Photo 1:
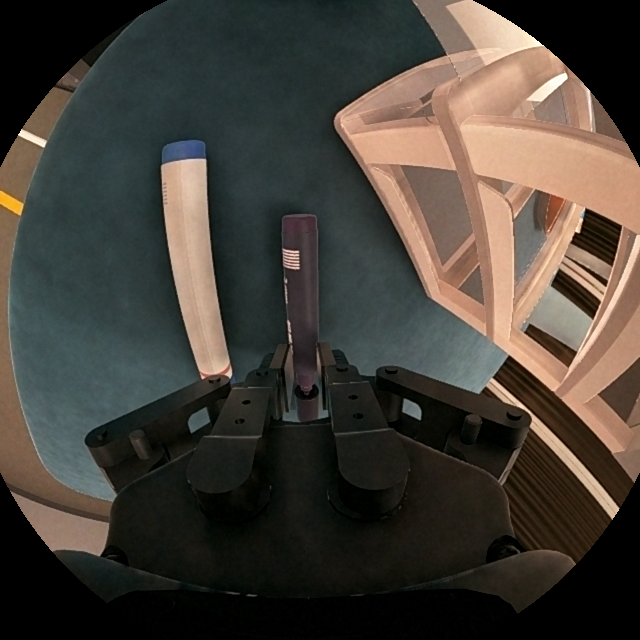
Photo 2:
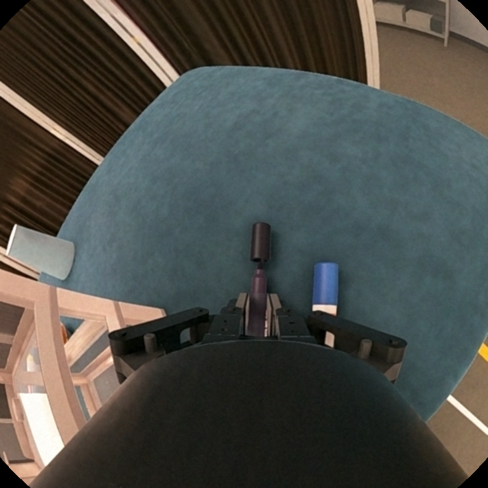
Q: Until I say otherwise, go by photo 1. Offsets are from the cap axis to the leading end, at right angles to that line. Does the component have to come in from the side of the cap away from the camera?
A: No

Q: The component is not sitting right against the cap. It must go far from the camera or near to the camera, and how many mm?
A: Far from the camera, by 5.5 mm.

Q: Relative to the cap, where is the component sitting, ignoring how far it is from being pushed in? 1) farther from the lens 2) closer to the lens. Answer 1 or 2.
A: 2

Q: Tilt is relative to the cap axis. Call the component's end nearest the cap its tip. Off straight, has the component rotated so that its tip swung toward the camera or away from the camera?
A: Toward the camera

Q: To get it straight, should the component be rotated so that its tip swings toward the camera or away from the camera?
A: Away from the camera
